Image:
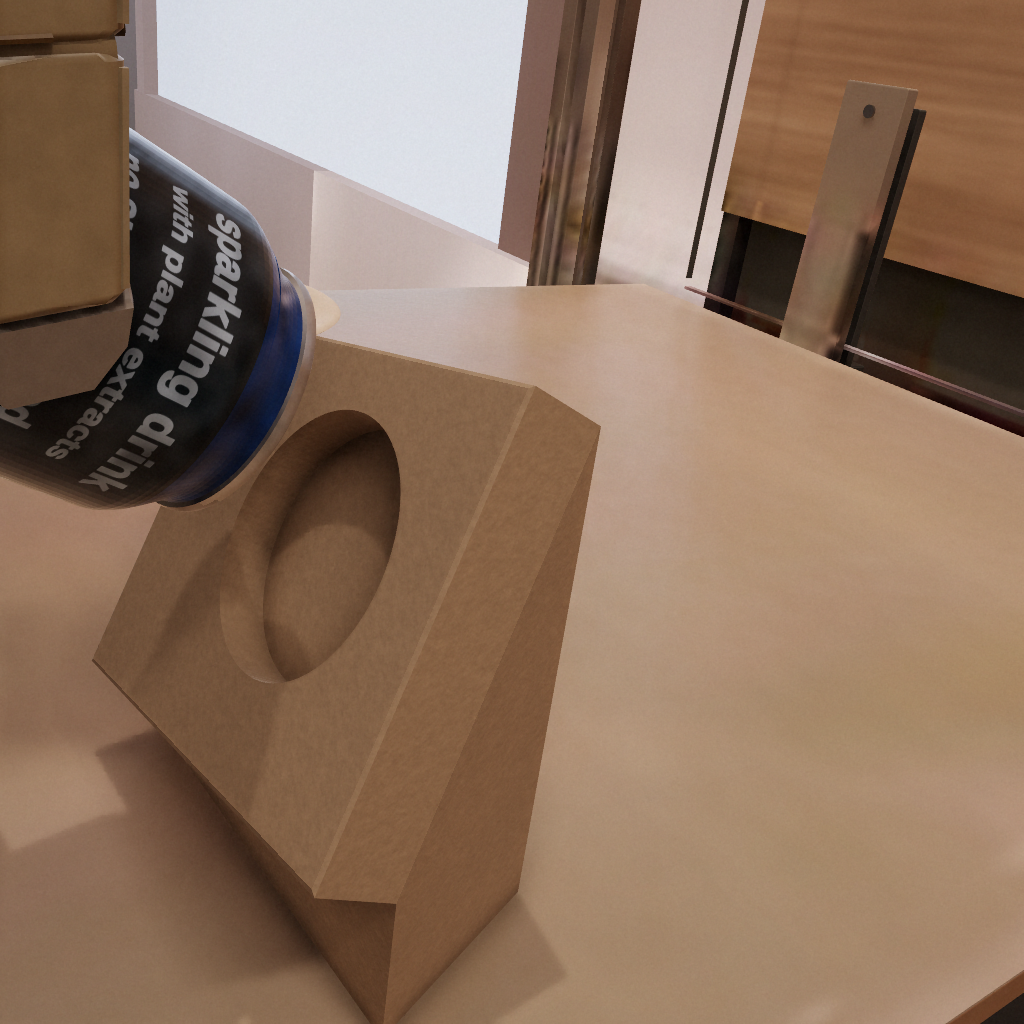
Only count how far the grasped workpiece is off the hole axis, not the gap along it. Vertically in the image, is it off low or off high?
High
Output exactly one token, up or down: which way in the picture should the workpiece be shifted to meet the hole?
down
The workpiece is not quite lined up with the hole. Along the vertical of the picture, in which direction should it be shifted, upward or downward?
Downward
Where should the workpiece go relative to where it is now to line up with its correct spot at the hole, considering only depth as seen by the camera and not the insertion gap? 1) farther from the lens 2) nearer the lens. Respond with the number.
2
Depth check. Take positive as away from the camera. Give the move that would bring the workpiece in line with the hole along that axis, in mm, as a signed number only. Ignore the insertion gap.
-12.2
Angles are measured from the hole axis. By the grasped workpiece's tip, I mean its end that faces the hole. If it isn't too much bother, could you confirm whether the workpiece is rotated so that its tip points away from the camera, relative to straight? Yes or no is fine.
Yes
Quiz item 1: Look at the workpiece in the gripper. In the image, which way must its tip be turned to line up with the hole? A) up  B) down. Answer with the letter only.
A
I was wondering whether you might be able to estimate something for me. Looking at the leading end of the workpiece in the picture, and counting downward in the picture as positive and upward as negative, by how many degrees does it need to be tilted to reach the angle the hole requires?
-2°
